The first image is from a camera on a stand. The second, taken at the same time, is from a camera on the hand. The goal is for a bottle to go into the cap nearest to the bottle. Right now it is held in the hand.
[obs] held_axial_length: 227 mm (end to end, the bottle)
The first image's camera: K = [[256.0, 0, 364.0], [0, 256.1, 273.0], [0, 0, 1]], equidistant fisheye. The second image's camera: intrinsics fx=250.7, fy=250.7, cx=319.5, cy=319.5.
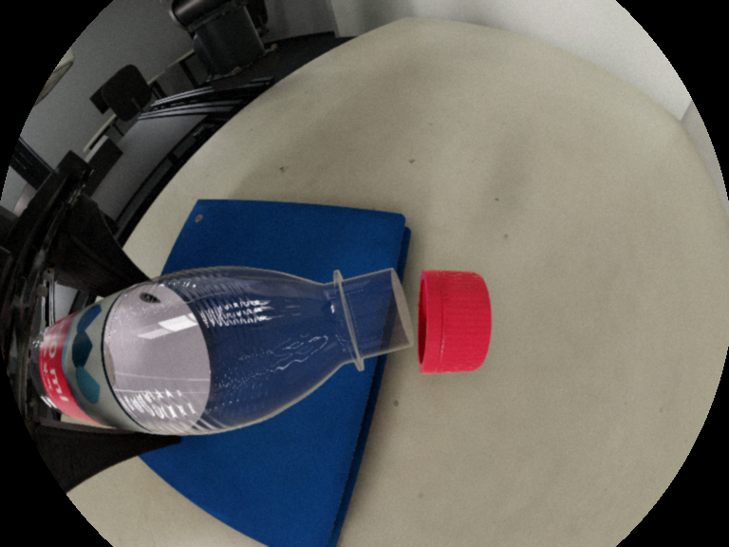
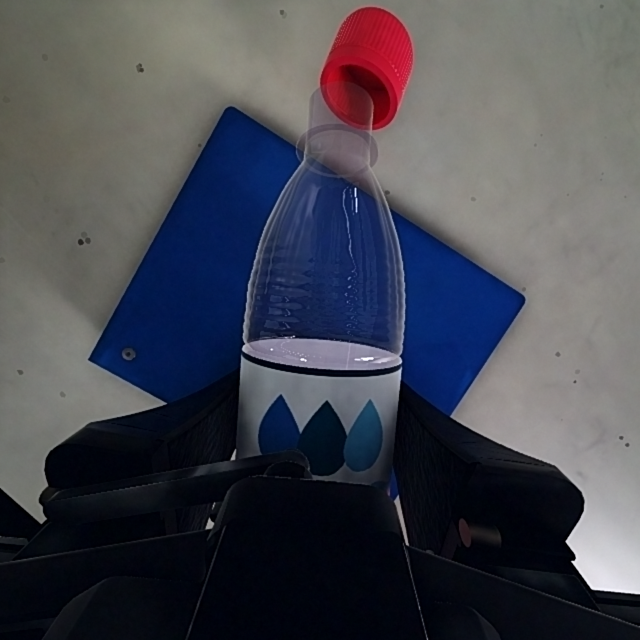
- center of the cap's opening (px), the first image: [421, 321]
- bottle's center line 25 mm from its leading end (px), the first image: [324, 326]
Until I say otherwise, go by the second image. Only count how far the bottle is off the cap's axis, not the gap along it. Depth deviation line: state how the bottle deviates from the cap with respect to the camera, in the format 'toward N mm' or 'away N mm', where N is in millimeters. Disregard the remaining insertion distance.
away 1 mm
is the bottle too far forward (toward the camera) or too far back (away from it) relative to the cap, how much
too far back, 1 mm
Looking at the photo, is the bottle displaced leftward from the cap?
Yes
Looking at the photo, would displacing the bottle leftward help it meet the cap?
No
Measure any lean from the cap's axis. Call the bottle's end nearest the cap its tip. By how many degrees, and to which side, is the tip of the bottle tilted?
17° to the left
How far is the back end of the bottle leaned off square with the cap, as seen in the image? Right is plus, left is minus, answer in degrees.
17°
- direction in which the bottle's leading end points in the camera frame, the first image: [0.97, -0.25, 0.02]
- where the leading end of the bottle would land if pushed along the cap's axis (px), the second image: [346, 94]
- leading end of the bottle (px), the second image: [340, 110]
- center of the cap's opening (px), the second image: [357, 98]
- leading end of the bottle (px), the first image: [401, 306]
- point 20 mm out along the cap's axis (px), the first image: [356, 320]
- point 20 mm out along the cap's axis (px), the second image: [338, 149]
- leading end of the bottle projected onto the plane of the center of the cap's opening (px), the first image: [421, 307]
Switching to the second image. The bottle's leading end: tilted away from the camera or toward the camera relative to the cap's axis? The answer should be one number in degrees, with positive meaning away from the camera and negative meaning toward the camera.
4
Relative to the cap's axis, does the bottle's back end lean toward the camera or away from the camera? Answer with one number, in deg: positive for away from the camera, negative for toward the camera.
-4
